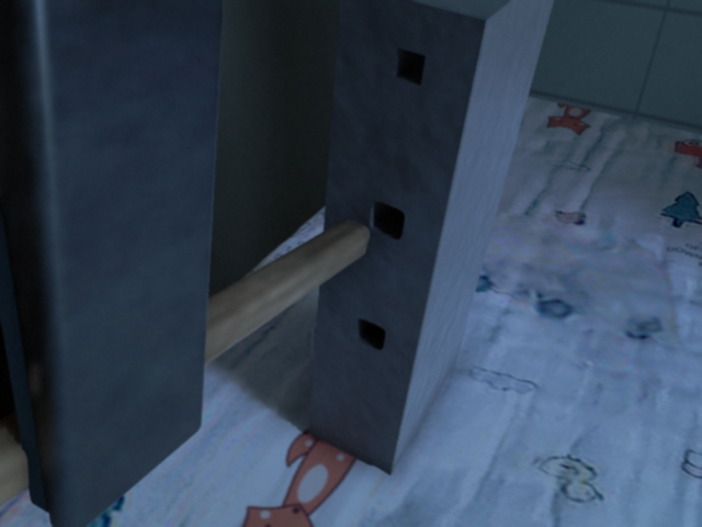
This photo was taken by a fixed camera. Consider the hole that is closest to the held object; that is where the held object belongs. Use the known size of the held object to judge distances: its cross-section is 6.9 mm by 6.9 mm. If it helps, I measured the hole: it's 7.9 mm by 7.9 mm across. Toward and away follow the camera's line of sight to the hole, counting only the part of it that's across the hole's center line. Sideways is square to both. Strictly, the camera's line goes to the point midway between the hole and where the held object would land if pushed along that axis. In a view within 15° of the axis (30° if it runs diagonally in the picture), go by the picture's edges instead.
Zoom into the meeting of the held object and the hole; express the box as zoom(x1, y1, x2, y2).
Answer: zoom(260, 190, 430, 360)
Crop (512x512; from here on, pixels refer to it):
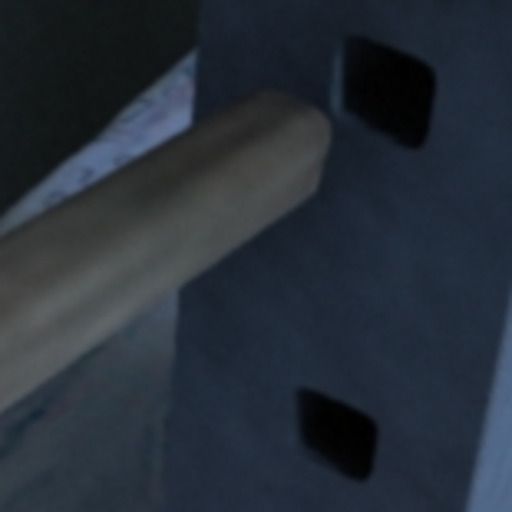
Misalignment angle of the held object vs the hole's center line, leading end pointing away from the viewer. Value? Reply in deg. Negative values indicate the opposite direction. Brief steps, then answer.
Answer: If it were straight, the held object would be seen about 43° from end-on
It's seen about 33° from end-on
Its tail end leans 43 - 33 = 10° toward the viewer, so its leading end points away from the viewer
Answer: +10
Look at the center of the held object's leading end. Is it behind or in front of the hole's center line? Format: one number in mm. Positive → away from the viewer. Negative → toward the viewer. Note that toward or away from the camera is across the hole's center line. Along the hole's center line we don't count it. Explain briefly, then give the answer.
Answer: Leading end at (296, 133), hole at (382, 92)
Gap along the axis ≈ 4.6 mm
Pushed straight in, it lands at (326, 102)
Its miss has a component of 45.6 px away from the viewer
Scale that way ≈ 10.44 px/mm
Offset = 45.6 / 10.44 = 4.4 mm
Answer: +4.4
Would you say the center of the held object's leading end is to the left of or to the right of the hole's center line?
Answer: Left
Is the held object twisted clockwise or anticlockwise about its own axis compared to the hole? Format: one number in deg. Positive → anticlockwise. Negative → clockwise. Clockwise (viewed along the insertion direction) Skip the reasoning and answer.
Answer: -2
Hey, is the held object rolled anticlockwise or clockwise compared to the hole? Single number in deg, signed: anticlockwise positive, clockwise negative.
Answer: -2
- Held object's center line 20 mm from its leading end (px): (152, 225)
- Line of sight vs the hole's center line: 41°
